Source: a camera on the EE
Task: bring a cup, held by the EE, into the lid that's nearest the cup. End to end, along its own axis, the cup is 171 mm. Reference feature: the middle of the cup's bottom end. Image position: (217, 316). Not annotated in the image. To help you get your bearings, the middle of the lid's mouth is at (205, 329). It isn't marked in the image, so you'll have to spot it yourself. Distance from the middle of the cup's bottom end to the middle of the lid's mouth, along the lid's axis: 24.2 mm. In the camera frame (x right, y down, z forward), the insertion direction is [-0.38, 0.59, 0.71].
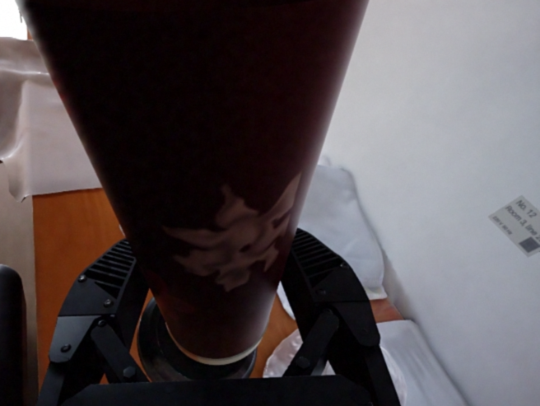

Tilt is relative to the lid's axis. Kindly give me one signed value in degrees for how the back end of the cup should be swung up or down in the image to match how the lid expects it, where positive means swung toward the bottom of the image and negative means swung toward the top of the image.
+4°
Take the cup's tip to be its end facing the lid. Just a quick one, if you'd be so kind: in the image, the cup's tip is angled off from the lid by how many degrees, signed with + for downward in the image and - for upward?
+4°
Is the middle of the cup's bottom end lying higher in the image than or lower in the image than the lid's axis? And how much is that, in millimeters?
0.4 mm lower
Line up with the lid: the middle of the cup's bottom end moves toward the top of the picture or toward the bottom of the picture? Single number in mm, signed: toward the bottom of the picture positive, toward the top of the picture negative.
-0.4
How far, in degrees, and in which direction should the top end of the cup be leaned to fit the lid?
23° to the right
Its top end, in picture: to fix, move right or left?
right
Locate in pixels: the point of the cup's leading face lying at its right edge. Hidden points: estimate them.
(266, 314)
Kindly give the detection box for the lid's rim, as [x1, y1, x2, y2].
[156, 285, 249, 382]
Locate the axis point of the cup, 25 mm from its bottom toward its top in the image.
(216, 295)
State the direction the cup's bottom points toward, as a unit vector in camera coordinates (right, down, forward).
[0.02, 0.69, 0.73]
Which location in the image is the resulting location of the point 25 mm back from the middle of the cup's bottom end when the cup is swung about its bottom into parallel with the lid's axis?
(233, 299)
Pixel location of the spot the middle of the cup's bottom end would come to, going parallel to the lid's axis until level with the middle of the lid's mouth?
(205, 329)
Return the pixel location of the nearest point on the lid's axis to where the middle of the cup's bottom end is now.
(218, 315)
